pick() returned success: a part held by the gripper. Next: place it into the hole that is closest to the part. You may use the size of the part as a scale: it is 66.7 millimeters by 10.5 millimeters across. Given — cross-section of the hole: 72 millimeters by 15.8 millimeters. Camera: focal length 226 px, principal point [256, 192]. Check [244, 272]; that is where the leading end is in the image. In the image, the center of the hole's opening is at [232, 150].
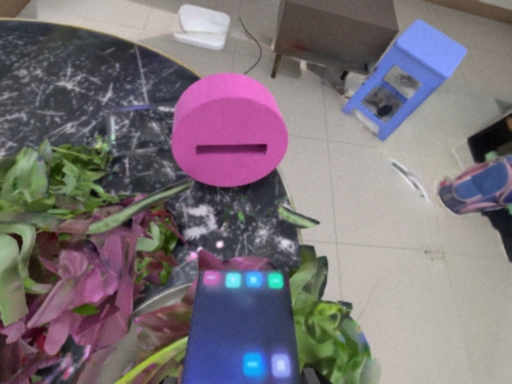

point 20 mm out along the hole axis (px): [234, 164]
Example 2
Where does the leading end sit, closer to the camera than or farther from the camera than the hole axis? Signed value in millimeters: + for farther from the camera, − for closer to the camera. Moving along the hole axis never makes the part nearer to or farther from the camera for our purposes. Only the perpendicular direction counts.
17
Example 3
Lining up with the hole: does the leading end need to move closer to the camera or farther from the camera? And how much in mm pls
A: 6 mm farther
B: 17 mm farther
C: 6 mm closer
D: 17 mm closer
D
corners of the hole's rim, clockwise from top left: [195, 145], [267, 143], [265, 155], [196, 157]
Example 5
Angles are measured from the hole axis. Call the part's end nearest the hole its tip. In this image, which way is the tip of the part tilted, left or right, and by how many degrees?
Right, 8.5 degrees
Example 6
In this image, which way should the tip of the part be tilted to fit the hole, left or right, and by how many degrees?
Left, 8.5 degrees
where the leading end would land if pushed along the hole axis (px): [229, 162]
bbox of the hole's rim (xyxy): [195, 143, 267, 157]
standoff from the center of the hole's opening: 118 mm
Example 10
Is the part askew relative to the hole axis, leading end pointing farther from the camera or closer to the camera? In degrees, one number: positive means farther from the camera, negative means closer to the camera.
6.6
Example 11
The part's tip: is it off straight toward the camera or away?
Away, by 6.6°.
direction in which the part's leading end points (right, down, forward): [-0.02, -0.72, 0.69]
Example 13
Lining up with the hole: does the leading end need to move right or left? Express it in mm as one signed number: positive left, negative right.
-5
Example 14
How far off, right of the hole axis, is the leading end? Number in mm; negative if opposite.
-5
